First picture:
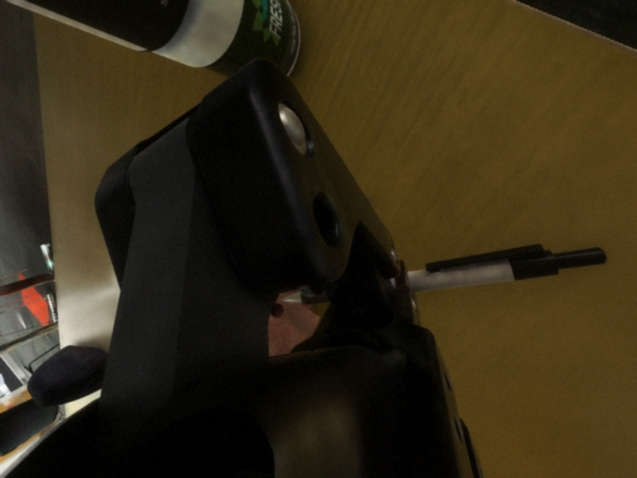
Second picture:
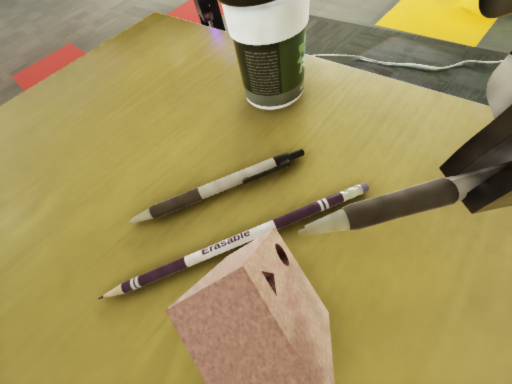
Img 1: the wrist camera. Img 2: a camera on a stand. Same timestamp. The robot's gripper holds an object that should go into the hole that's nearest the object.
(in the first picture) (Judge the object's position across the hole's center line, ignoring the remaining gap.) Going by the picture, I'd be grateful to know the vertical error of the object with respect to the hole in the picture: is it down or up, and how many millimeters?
Up, 6.0 mm

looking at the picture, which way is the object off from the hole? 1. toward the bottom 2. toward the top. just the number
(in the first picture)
2

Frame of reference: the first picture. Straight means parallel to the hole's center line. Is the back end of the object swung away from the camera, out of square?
Yes

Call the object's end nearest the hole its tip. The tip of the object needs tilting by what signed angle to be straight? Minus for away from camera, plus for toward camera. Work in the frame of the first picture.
-18.4°

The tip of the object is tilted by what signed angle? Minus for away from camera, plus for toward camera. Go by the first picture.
+18.4°
